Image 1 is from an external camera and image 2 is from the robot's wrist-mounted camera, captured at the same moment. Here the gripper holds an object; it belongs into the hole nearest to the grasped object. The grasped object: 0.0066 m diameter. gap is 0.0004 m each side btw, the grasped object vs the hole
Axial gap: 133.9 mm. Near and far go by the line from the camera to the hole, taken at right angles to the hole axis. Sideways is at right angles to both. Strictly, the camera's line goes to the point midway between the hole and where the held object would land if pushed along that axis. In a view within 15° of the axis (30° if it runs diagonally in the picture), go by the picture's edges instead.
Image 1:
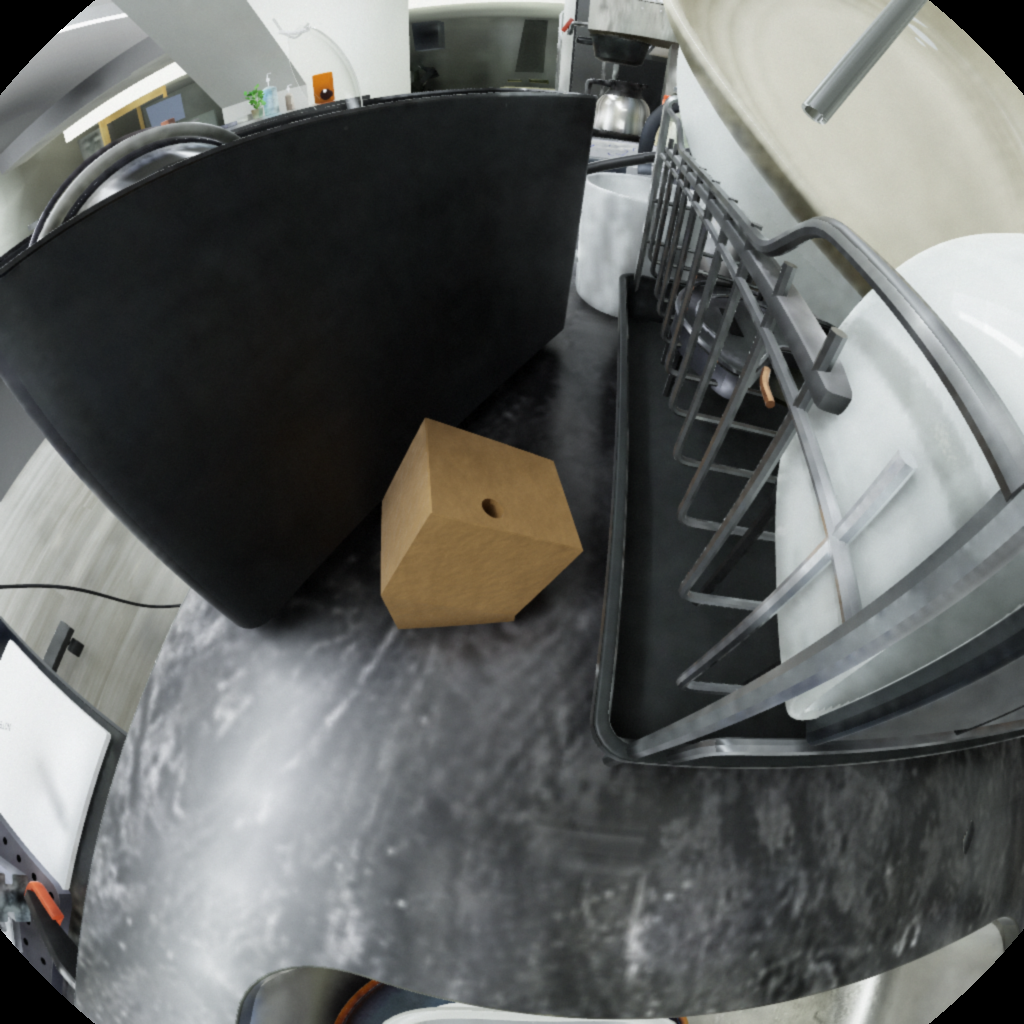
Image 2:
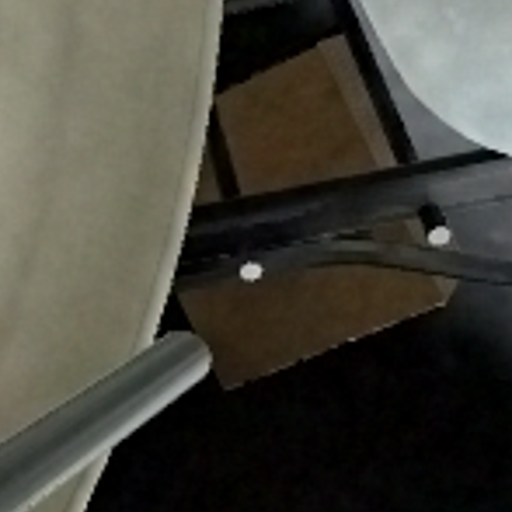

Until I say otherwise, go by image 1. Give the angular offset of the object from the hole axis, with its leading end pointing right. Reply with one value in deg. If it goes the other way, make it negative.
-1
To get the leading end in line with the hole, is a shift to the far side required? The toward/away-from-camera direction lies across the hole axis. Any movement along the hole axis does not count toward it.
no
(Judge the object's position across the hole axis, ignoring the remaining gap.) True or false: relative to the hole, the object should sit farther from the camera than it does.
False
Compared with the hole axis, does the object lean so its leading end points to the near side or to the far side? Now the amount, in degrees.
2 deg to the near side
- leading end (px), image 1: (814, 113)
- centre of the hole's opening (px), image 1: (493, 508)
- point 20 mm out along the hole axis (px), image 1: (529, 460)
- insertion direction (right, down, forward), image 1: [-0.50, 0.63, 0.59]
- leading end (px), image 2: (182, 358)
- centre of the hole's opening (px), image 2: (353, 221)
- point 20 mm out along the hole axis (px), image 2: (337, 237)
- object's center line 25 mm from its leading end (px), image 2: (121, 400)
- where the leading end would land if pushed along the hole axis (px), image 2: (344, 209)
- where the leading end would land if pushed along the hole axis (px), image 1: (500, 509)
